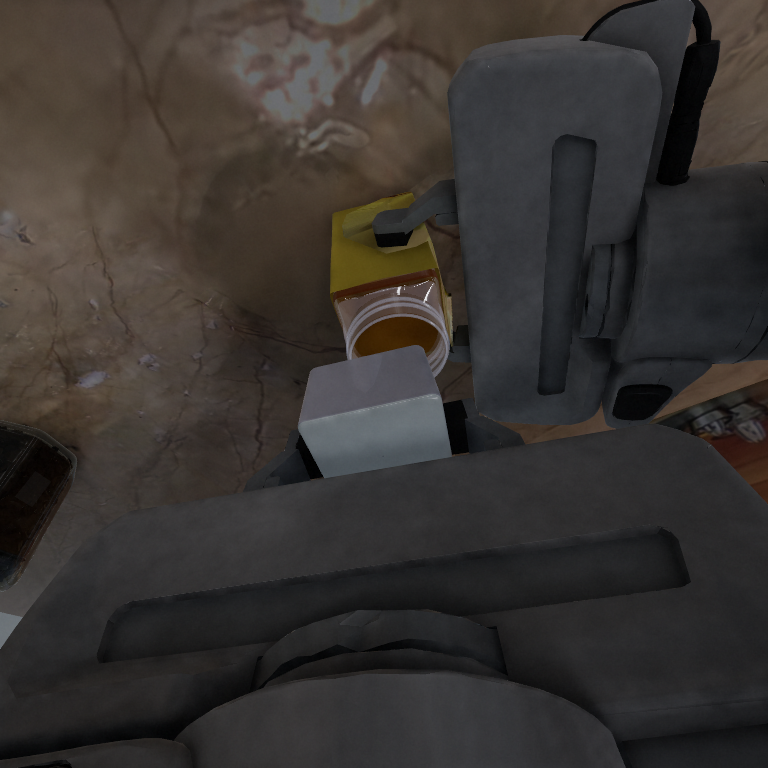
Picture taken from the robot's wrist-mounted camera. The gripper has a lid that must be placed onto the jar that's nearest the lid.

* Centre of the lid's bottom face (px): [377, 398]
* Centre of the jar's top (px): [399, 357]
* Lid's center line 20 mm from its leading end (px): [380, 429]
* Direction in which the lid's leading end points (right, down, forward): [-0.07, -0.64, 0.76]
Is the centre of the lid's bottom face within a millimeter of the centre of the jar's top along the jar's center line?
No
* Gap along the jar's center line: 15.2 mm
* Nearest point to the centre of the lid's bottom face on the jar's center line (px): [402, 378]
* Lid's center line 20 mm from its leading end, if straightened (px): [380, 431]
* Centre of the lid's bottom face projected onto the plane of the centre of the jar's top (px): [375, 376]
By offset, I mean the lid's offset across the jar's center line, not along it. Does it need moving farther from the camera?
No.
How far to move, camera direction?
10.7 mm toward the camera.
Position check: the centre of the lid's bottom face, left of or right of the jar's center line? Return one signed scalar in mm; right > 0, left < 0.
-12.5
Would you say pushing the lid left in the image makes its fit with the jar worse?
Yes
